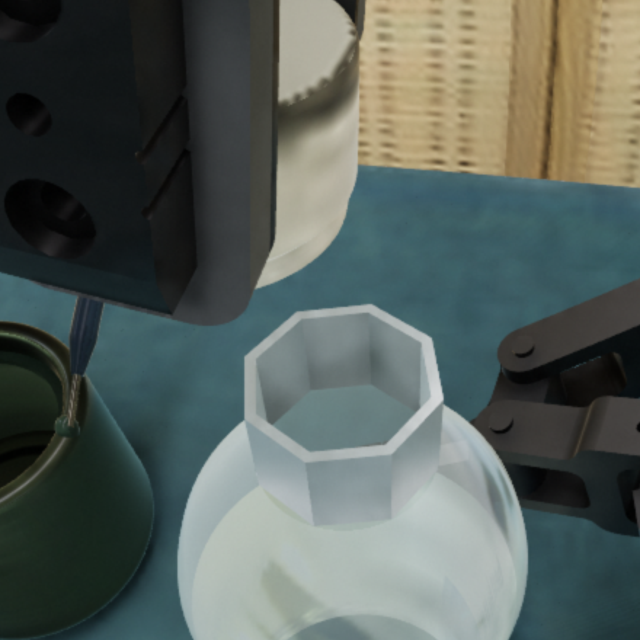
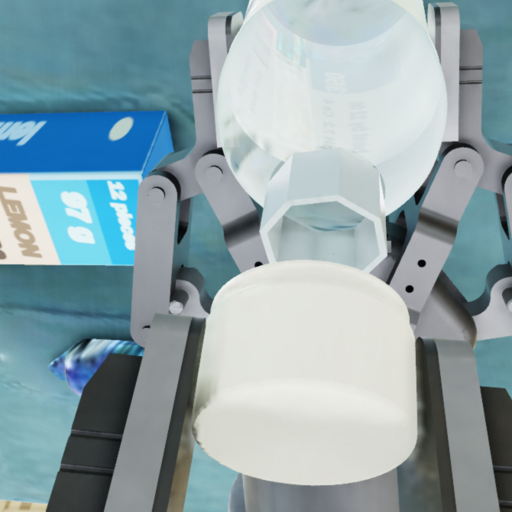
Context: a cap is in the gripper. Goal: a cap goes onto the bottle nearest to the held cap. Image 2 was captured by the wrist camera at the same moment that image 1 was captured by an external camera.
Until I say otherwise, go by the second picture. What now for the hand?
Swing the cap's rear end 7° toward the viewer, pivoting on its leading end. Shift the cap 2 mm to the right and 12 mm away from the viewer. Then guide it straight on.
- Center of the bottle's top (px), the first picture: (340, 377)
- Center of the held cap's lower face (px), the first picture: (199, 193)
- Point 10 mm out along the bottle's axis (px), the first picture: (336, 322)
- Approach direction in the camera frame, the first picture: [0.16, 0.76, 0.63]
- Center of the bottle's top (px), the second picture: (323, 243)
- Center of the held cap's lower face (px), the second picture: (309, 319)
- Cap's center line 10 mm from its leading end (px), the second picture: (306, 380)
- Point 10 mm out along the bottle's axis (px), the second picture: (321, 281)
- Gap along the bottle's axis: 30 mm
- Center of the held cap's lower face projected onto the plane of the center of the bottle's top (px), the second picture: (317, 194)
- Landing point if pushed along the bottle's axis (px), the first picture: (239, 379)
